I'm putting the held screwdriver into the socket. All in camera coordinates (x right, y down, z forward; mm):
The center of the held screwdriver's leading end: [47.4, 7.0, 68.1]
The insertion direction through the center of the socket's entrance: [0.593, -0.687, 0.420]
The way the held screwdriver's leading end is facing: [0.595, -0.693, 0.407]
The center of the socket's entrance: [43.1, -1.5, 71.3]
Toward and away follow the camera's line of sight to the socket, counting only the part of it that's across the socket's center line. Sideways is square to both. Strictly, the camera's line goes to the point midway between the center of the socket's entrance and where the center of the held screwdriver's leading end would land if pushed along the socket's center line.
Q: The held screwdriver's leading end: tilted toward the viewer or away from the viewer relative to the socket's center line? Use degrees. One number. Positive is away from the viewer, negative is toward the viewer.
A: -1
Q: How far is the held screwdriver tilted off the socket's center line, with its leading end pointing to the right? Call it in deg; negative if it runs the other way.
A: 0
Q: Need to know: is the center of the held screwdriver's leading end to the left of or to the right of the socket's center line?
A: Right
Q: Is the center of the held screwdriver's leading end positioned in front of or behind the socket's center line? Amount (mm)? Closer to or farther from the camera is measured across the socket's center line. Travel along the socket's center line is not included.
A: Behind, 3.8 mm
